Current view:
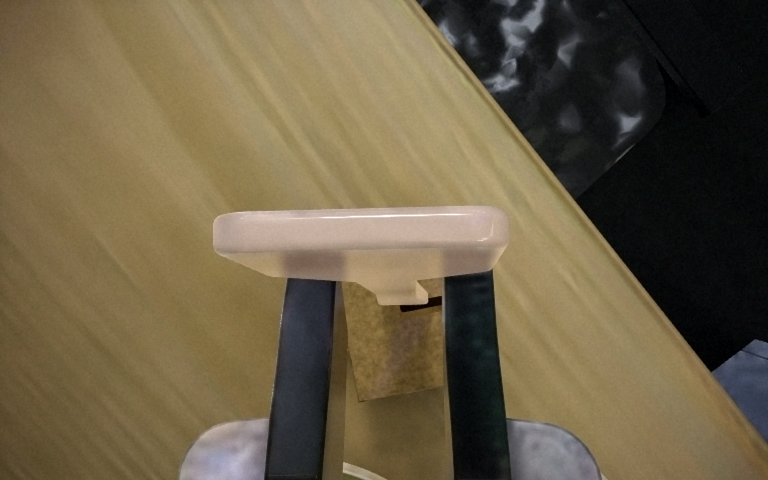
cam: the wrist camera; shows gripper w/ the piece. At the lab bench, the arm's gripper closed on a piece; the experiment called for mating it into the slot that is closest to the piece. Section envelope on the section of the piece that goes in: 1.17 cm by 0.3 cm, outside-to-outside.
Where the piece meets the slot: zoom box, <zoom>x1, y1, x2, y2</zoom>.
<zoom>330, 210, 510, 390</zoom>
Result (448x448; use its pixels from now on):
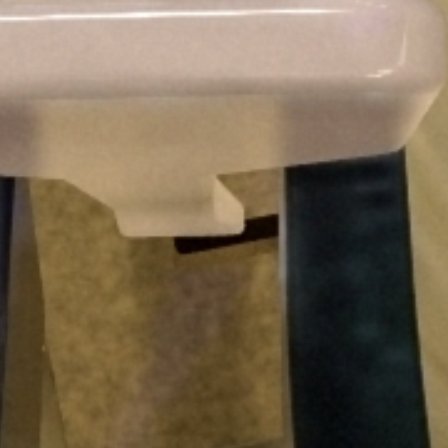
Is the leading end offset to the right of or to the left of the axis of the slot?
left
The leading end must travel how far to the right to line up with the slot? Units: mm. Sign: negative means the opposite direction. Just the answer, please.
5
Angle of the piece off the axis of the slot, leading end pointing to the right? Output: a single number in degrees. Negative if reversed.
0.9
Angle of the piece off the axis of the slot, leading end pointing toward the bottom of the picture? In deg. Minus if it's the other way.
6.2
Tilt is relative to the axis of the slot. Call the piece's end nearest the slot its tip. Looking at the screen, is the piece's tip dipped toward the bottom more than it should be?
Yes
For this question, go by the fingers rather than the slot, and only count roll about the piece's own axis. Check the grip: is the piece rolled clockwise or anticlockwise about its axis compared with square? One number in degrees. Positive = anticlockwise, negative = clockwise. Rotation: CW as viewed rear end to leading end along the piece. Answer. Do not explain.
0.6
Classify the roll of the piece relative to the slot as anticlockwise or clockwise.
clockwise
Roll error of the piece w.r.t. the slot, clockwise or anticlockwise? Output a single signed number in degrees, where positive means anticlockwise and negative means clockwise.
-9.7
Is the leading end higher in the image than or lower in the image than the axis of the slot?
higher
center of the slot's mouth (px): (234,241)
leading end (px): (181,220)
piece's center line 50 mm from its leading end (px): (167,196)
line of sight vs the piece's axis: 2.3°
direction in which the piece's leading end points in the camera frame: [0.04, 0.10, 0.99]
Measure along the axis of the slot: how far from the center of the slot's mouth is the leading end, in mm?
Can't tell exactly when looking along the axis: roughly 0 to 11 mm. A look from the side would settle it.
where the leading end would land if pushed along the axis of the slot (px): (182,217)
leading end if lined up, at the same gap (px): (235,244)
